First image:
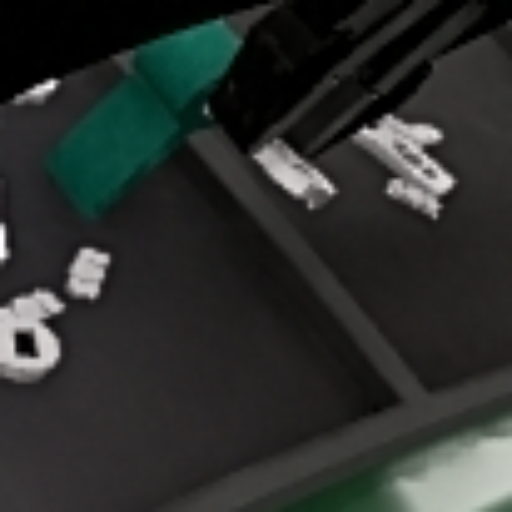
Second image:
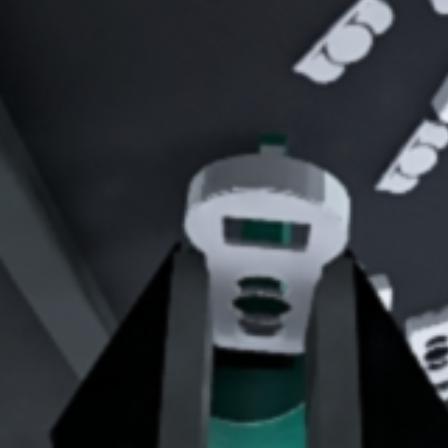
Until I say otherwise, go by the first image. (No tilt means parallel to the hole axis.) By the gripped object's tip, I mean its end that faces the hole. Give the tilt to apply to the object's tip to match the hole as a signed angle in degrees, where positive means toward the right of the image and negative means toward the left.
+7°
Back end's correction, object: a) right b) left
b
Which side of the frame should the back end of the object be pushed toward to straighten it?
Left
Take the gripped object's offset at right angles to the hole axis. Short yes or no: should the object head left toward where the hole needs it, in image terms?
No
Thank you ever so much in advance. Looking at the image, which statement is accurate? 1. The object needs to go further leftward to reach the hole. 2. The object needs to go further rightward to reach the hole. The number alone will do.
2
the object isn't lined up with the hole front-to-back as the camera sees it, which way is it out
forward, toward the camera
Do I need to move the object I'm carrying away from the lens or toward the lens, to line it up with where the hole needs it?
I need to move it away from the lens.
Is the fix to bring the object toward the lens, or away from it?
Away from the lens, 1.9 mm.
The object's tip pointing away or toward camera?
away
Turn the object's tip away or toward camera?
toward
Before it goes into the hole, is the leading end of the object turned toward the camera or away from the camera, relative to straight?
away
